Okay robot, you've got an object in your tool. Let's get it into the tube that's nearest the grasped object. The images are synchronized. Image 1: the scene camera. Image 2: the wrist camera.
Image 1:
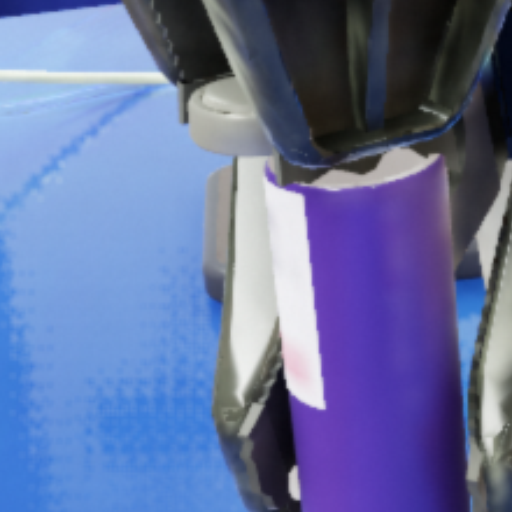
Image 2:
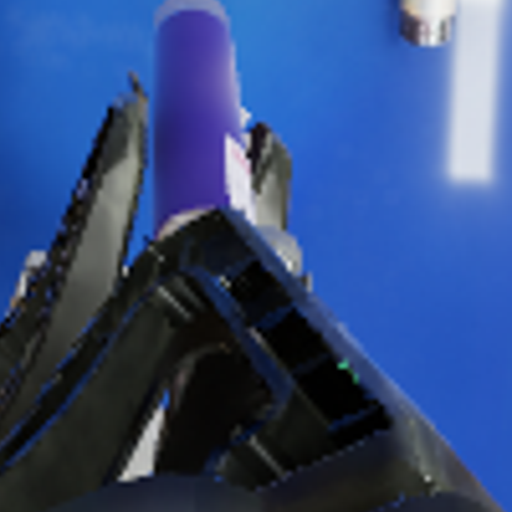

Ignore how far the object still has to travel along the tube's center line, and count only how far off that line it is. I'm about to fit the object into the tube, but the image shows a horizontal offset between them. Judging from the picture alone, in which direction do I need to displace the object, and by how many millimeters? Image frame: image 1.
Right, 7 mm.
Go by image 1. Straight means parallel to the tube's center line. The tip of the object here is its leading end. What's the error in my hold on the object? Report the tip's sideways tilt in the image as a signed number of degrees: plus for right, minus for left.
-5°
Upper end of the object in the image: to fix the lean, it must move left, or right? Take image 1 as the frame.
left
